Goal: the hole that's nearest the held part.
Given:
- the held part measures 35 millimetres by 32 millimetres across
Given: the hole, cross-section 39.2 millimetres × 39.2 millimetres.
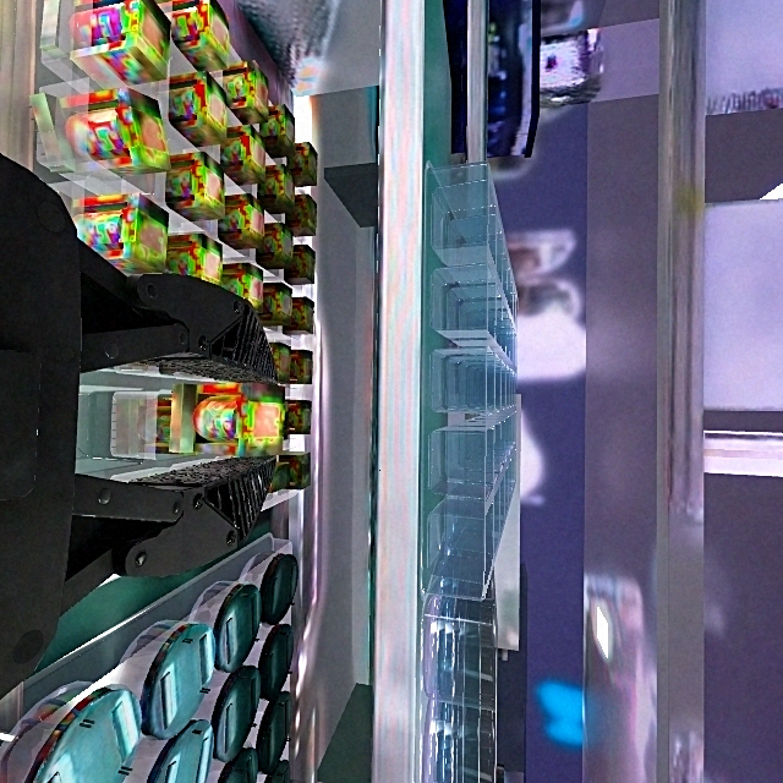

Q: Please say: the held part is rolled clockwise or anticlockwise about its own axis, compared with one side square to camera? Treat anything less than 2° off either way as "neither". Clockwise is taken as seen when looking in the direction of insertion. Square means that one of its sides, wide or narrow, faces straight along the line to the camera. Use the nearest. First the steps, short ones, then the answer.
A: Across its leading end, its midline runs from [197, 443] to [200, 392]
Square to the camera, that would run from [197, 443] to [200, 392]
So it's rolled about 0°
Answer: neither

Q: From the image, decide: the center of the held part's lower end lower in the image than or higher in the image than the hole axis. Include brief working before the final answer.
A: Leading end at [199, 418], hole at [113, 427]
Gap along the axis ≈ 36.0 mm
Pushed straight in, it lands at [139, 416]
Its miss has a component of 12.3 px toward the top of the picture
Scale that way ≈ 1.96 px/mm
Offset = 12.3 / 1.96 = 6.3 mm
Answer: Higher

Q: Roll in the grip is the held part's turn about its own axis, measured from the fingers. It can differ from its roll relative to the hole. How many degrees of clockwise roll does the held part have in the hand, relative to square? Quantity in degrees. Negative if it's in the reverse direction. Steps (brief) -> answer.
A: Across its leading end, its midline runs from [197, 443] to [200, 392]
Square in the fingers, that would run from [198, 443] to [200, 392]
So it's rolled about 1° clockwise
Answer: 1

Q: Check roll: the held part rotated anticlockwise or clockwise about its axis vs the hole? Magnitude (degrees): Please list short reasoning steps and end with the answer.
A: Across its leading end, its midline runs from [197, 443] to [200, 392]
Matched to the hole, that would run from [198, 443] to [199, 392]
So it's rolled about 2° clockwise
Answer: Clockwise, 2°

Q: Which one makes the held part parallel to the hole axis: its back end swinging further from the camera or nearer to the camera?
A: Further

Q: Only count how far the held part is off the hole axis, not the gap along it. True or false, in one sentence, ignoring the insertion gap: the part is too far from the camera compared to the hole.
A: True, it is too far from the camera.
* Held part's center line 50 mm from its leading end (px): [264, 419]
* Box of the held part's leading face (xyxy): [167, 390, 226, 444]
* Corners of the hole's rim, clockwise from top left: [76, 384], [146, 388], [143, 463], [72, 475]
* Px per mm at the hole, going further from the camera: 1.7
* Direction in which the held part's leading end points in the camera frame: [-0.84, 0.02, 0.55]
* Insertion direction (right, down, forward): [-0.98, -0.01, 0.21]
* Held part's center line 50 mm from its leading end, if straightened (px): [289, 420]
